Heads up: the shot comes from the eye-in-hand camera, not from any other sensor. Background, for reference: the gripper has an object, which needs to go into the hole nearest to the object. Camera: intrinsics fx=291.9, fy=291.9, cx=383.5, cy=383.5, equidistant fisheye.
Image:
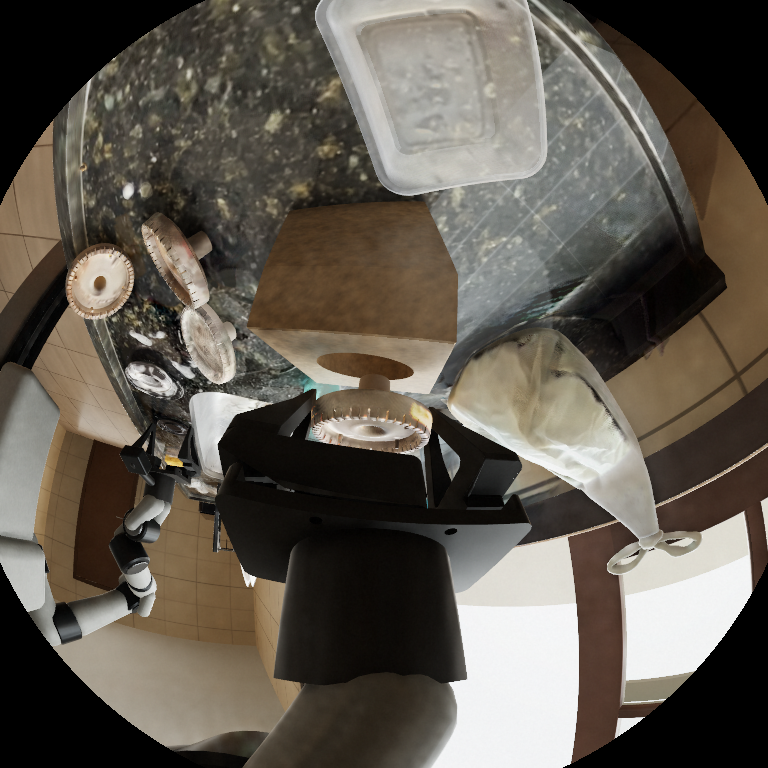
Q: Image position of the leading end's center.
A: (374, 381)
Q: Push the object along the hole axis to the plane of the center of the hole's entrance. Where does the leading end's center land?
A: (376, 370)
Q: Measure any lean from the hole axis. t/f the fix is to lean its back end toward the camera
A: false
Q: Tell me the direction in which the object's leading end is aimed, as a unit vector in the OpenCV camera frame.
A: [0.06, -0.87, 0.49]
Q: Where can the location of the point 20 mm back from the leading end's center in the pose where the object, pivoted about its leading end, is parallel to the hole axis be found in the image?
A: (371, 413)
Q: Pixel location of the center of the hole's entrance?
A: (364, 368)
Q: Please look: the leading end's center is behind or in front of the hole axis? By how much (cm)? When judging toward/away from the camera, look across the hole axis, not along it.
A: Hard to tell from this view: somewhere between 0.7 cm in front and 0.4 cm behind. A closer look or another angle would help.
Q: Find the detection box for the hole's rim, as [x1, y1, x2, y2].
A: [316, 352, 413, 380]
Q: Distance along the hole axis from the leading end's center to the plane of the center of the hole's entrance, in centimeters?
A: 0.7 cm
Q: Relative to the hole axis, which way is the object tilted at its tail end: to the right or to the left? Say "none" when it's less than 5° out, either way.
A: none
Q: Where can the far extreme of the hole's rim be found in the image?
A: (364, 378)
